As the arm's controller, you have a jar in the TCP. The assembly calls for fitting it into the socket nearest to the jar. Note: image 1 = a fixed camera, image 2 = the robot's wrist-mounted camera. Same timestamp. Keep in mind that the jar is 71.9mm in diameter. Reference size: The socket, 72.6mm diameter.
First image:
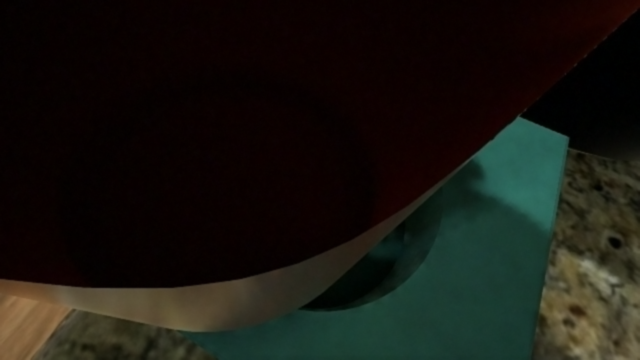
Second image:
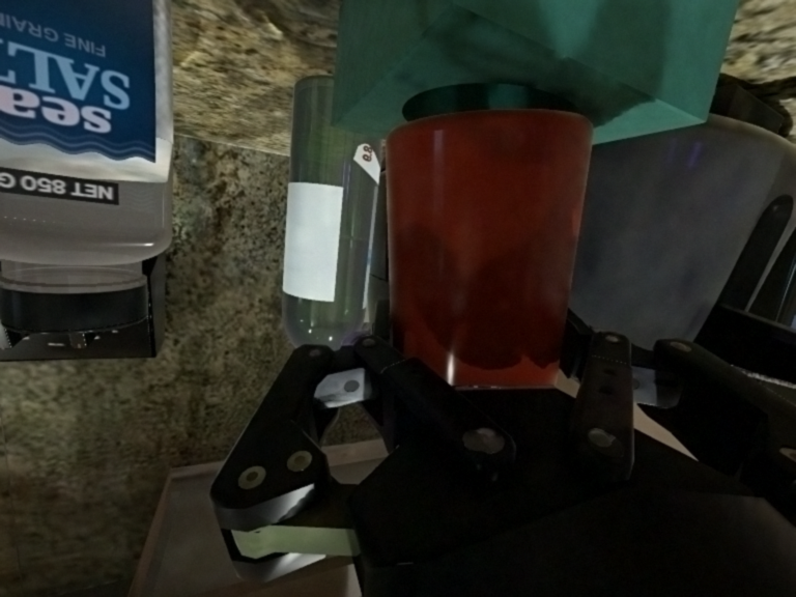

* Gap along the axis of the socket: 9.1 mm
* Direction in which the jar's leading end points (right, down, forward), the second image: [-0.02, -0.95, -0.32]
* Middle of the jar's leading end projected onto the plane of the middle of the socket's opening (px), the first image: [244, 188]
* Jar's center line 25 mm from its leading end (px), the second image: [479, 198]

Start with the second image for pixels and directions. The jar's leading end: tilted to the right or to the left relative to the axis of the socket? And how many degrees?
Left, 6°

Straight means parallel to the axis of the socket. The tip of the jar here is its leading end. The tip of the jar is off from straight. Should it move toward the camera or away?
away

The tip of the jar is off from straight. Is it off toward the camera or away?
toward
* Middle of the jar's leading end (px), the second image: [483, 127]
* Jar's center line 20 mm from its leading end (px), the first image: [230, 122]
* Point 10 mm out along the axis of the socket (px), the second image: [483, 146]

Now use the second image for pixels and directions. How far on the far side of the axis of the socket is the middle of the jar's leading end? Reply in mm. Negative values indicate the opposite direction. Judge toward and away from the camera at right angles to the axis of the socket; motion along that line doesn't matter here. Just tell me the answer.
-22.9

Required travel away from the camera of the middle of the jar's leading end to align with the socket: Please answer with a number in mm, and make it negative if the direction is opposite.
22.9
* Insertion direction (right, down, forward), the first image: [-0.04, 0.41, 0.91]
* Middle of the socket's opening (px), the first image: [322, 177]
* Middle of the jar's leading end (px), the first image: [237, 175]
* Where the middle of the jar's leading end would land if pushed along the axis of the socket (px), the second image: [487, 99]
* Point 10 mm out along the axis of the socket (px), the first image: [324, 161]
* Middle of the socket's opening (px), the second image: [487, 121]
